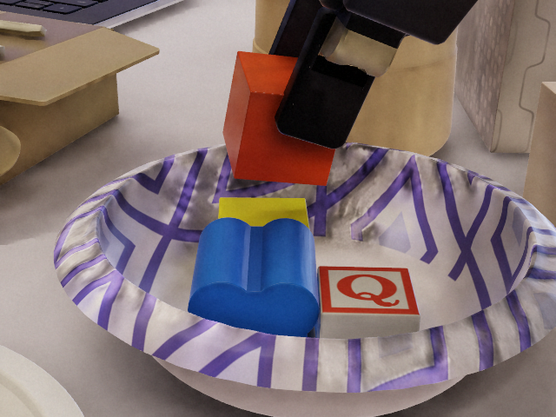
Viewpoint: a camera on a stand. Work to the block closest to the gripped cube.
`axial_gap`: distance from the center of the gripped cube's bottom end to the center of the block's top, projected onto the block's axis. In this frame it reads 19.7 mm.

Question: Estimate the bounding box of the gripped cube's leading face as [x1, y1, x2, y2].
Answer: [222, 132, 326, 186]
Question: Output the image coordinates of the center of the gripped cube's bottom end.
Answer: x=272, y=158
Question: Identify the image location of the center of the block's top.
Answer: x=263, y=216
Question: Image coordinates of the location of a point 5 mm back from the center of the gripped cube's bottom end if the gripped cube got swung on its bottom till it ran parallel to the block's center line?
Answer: x=273, y=144
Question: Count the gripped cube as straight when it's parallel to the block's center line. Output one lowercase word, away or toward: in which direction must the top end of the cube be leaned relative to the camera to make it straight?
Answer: away
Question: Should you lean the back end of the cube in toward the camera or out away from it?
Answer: away
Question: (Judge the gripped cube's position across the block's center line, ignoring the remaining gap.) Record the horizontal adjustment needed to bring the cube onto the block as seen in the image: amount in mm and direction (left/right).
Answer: 2.7 mm left
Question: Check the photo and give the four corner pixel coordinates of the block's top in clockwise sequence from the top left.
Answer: x=218, y=196, x=305, y=196, x=311, y=237, x=216, y=236
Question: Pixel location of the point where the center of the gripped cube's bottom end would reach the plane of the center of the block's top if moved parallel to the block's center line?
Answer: x=271, y=215
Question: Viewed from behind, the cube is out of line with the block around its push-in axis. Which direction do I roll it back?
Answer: Clockwise
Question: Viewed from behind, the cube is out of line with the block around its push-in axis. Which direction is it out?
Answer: Counterclockwise
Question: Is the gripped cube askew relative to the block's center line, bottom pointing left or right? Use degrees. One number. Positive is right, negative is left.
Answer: -9.7
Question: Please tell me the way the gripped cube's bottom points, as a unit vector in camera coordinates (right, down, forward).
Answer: [-0.19, 0.84, 0.51]
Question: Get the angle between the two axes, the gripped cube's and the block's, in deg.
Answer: 11.2°
